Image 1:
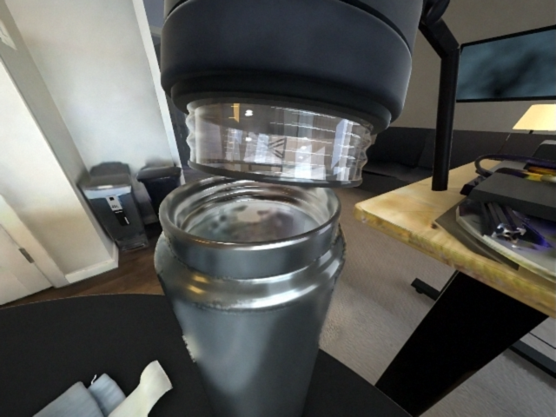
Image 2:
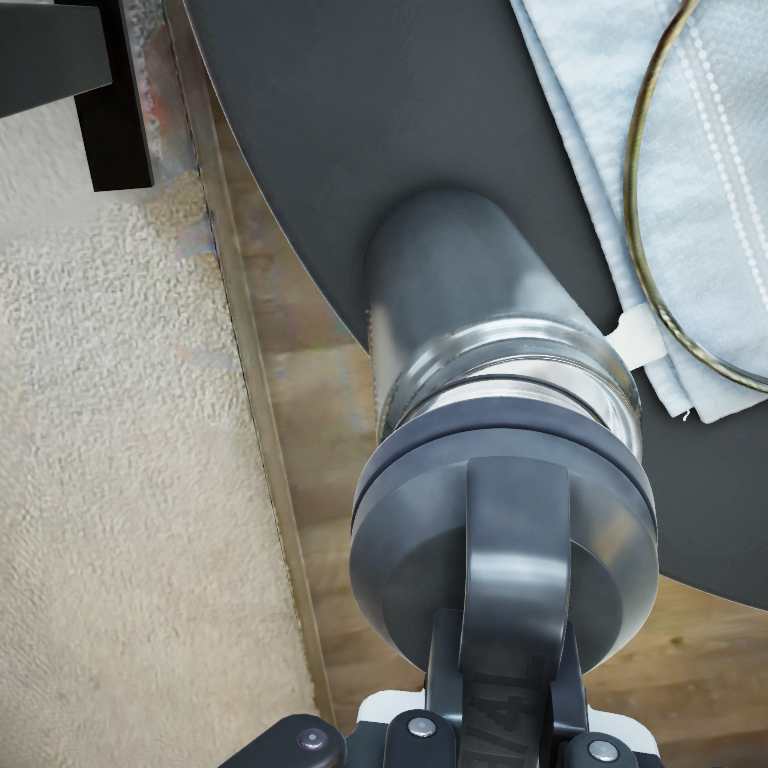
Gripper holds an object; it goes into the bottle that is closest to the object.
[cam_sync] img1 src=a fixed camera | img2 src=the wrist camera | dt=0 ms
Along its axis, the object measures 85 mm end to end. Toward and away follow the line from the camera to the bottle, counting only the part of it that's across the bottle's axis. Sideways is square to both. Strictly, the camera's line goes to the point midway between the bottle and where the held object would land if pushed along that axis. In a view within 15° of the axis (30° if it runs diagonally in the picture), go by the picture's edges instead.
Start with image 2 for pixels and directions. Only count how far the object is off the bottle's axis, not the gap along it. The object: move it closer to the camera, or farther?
Farther
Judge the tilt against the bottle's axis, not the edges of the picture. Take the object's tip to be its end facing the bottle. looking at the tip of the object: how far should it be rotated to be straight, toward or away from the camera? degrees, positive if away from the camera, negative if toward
+2.9°
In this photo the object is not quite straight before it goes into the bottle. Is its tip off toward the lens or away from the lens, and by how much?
Toward the lens, 2.9°
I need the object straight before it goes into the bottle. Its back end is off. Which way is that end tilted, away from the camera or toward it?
Away from the camera.
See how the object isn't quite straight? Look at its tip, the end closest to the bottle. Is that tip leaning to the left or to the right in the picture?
Right
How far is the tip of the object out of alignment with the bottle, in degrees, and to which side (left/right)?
11.6 degrees, right
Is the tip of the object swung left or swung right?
It's swung right.
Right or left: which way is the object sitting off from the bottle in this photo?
left
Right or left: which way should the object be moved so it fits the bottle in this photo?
right
